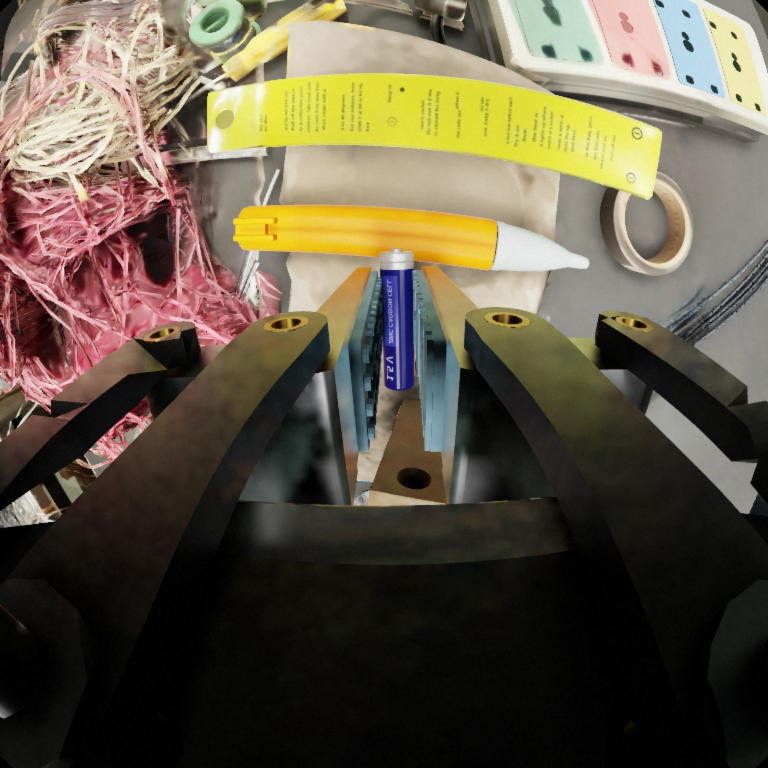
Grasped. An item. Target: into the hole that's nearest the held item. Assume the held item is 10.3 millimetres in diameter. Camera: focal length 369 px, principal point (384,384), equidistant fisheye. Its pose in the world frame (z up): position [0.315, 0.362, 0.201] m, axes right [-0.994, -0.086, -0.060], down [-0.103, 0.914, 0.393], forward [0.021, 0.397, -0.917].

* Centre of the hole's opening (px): (414,478)
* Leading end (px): (399,384)
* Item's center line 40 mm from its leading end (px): (396,263)
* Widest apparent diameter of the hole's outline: 35 px
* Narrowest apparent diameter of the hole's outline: 21 px
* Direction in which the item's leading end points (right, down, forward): [0.04, 0.92, 0.40]
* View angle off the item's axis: 66°
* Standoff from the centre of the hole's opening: 32 mm
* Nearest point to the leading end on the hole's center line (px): (426,397)
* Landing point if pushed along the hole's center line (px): (390,463)
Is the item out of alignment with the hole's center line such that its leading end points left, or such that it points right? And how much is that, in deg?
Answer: Right, 7°
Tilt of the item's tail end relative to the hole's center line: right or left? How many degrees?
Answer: Left, 7°
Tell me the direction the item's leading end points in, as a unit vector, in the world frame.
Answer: [-0.12, 0.99, -0.01]
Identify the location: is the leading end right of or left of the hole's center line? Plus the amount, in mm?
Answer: Left, 9 mm
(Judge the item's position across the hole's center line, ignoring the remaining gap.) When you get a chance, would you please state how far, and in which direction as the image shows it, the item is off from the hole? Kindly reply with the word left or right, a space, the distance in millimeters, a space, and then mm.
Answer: left 9 mm
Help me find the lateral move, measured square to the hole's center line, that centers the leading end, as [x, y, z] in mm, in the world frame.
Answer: [-8.8, 0.0, 7.6]
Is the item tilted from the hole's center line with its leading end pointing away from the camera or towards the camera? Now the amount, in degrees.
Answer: Away, 1°
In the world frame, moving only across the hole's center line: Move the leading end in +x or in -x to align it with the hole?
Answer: -x
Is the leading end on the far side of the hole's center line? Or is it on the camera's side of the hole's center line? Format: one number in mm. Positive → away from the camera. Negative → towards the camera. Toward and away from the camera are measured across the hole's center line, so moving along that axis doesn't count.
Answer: +7
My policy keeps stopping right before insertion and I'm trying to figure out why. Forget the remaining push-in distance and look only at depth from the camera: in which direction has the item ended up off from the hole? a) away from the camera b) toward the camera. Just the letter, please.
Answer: a
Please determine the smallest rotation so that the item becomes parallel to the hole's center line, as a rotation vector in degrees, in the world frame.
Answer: [1, 0, -7]
